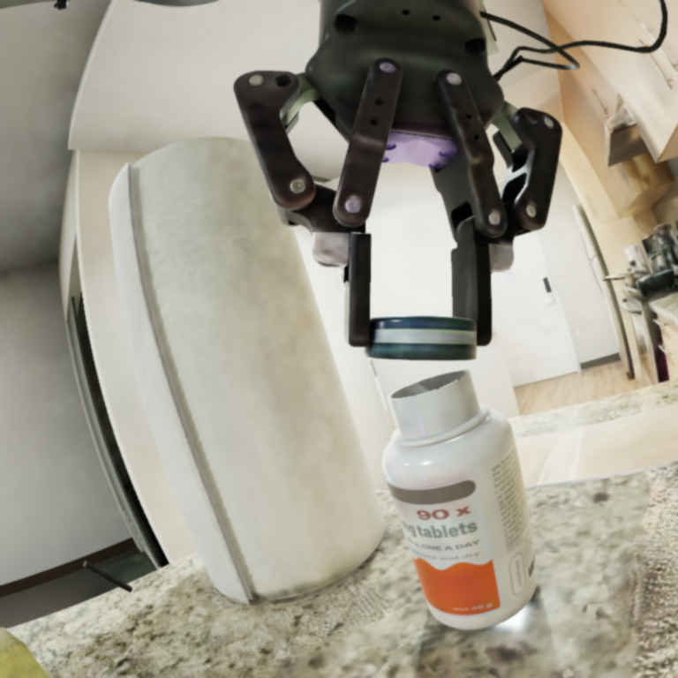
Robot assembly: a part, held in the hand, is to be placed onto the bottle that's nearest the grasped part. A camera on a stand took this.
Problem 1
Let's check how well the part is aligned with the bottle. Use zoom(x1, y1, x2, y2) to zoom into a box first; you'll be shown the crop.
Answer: zoom(320, 280, 500, 460)
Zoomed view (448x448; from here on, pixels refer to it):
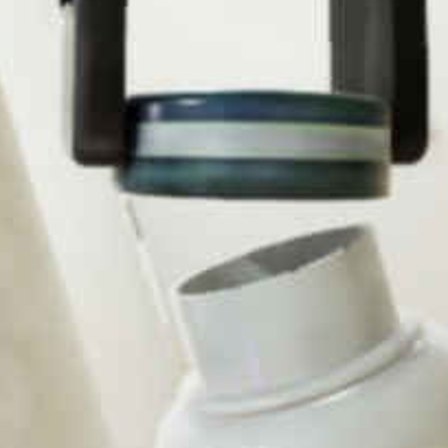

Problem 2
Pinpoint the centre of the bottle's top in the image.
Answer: [270, 259]

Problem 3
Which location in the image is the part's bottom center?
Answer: [250, 195]

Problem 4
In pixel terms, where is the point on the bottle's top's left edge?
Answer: [167, 292]

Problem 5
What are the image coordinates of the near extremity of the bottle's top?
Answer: [276, 278]

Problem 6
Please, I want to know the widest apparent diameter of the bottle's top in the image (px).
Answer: 216 px

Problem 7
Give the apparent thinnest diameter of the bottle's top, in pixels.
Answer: 34 px

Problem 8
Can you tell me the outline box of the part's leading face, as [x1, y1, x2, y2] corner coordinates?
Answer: [110, 189, 389, 201]

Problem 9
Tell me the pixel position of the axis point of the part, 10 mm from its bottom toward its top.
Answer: [251, 125]

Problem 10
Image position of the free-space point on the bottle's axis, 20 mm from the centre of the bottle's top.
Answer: [228, 129]

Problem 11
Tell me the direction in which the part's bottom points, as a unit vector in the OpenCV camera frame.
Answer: [-0.02, 1.00, -0.02]

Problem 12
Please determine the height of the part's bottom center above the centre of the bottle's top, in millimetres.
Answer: 10.1 mm

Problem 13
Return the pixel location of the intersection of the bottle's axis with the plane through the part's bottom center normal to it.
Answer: [249, 194]

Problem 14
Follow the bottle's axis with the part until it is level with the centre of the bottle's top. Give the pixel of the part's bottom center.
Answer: [271, 261]

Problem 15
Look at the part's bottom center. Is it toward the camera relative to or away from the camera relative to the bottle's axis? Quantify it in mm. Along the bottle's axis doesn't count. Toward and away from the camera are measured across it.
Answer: toward, 1.8 mm

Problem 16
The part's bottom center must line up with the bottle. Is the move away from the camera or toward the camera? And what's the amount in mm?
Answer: away, 1.8 mm

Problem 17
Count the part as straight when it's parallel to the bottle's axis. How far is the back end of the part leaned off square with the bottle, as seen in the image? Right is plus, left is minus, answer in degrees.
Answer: 20°
